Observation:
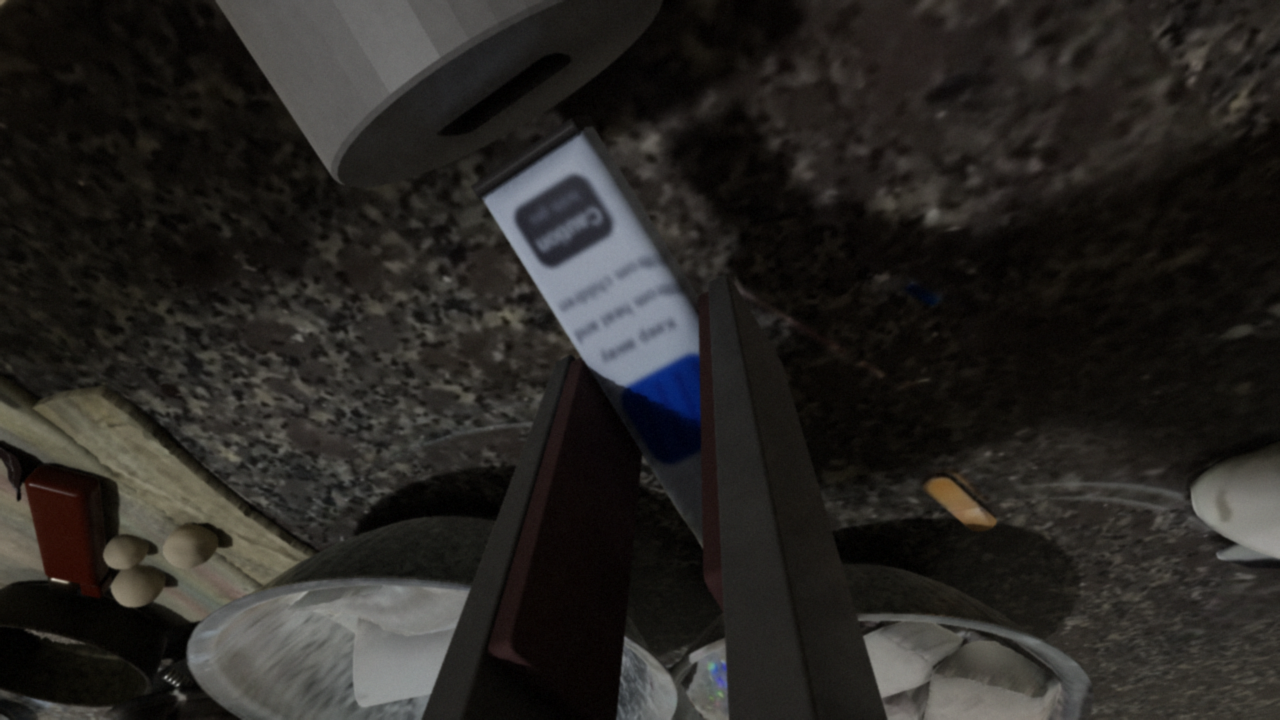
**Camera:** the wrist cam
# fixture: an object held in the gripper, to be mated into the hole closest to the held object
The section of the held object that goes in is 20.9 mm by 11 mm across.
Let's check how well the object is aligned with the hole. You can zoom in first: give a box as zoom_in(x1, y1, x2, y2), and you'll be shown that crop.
zoom_in(220, 0, 880, 660)
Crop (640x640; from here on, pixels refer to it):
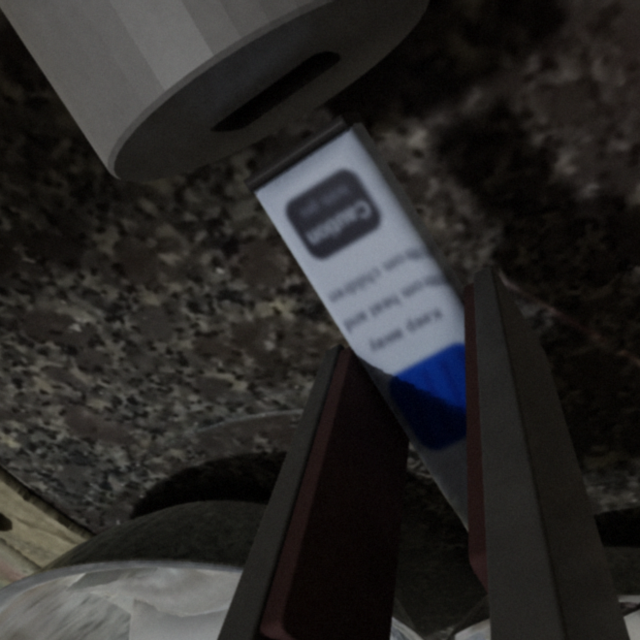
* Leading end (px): (301,145)
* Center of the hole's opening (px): (277,93)
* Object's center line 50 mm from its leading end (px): (450,397)
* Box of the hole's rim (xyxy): [209, 51, 341, 131]
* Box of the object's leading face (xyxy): [240, 111, 360, 180]
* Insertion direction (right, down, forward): [-0.49, -0.84, -0.23]
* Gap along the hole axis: 7.8 mm
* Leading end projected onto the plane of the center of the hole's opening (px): (275,100)
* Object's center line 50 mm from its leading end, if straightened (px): (448,400)
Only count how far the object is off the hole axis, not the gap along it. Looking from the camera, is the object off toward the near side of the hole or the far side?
Far side
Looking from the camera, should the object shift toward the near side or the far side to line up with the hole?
Near side
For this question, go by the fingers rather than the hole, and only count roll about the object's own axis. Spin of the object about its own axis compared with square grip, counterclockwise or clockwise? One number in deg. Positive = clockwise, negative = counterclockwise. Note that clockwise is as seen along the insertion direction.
-1
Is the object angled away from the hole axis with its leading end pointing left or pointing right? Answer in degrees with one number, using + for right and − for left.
-1
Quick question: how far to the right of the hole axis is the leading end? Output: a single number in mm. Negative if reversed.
-0.8
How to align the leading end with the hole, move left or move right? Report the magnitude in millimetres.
Right, 0.8 mm
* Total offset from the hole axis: 3.4 mm
